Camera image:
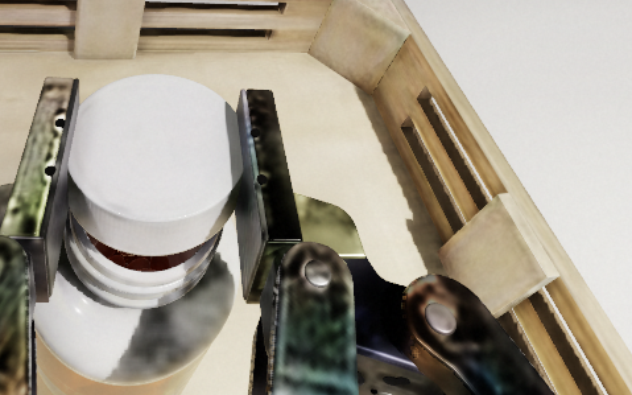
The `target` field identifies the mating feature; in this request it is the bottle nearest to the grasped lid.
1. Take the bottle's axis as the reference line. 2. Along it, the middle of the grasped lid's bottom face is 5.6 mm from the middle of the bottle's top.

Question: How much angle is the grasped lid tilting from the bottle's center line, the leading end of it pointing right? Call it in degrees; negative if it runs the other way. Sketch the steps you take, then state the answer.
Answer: Leading end at [154, 171]
10 mm back along its center line: [157, 141]
If it were straight, that would be at [160, 146]
The difference has a component of 5.0 px left
At about 4.62 px/mm, that's 5.0 / 4.62 = 1.1 mm
Its tail end leans asin(1.1 / 10) = 6° that way, so its leading end points right
So: 6
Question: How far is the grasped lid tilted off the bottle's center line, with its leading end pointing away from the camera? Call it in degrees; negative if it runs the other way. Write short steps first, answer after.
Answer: If it were straight, the grasped lid would be seen about 31° from end-on
It's seen about 37° from end-on
Its tail end leans 37 - 31 = 6° away from the camera, so its leading end points toward the camera
So: -6
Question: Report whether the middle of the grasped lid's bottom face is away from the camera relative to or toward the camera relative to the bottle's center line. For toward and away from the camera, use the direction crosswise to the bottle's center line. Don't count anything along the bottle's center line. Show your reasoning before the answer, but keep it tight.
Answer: Leading end at [154, 171], bottle at [148, 198]
Gap along the axis ≈ 5.6 mm
Pushed straight on, it lands at [151, 184]
Its miss has a component of 14.5 px away from the camera
Scale that way ≈ 4.07 px/mm
Offset = 14.5 / 4.07 = 3.6 mm
So: Away
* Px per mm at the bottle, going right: 4.4
